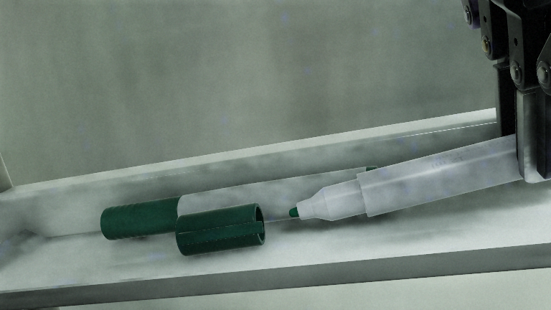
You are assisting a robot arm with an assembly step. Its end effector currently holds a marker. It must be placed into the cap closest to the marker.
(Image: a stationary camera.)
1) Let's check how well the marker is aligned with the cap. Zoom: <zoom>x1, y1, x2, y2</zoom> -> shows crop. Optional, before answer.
<zoom>250, 140, 400, 290</zoom>
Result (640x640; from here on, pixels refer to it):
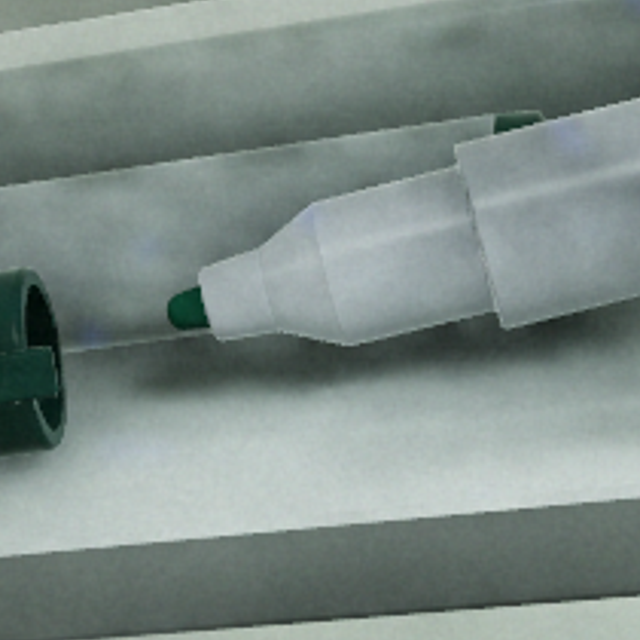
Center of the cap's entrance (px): (44, 357)
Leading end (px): (168, 315)
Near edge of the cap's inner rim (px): (28, 360)
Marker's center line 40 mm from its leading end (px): (584, 210)
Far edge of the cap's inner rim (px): (59, 354)
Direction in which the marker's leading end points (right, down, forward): [-0.95, 0.26, 0.15]
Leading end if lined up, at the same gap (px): (169, 337)
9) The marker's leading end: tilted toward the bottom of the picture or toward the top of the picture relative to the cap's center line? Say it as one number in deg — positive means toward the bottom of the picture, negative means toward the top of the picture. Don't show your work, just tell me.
5.0
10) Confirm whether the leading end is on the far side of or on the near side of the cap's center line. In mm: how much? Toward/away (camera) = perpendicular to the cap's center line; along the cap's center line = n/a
Far side, 1 mm
